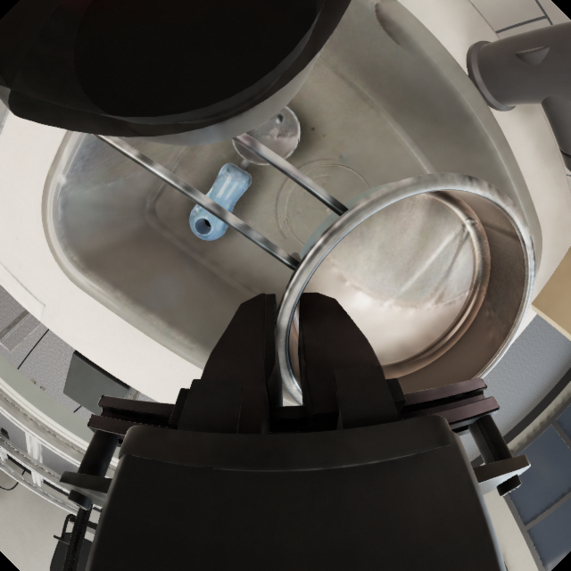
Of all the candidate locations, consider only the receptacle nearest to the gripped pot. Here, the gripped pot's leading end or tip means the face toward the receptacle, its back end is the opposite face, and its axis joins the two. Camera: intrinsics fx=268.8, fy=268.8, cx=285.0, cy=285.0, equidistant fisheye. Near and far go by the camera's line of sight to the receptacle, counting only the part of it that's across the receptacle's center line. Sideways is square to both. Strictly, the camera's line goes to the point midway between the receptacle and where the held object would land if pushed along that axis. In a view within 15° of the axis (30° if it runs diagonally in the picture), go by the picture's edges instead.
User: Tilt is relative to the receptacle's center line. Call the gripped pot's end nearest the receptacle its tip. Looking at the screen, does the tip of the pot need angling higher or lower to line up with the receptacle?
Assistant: Lower
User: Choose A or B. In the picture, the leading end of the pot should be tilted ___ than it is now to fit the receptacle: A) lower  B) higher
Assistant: A
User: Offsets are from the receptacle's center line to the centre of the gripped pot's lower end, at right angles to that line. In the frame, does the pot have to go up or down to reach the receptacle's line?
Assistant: It has to go up in the frame.
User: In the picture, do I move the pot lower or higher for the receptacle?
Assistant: Move it higher in the picture.
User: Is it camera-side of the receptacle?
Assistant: No.
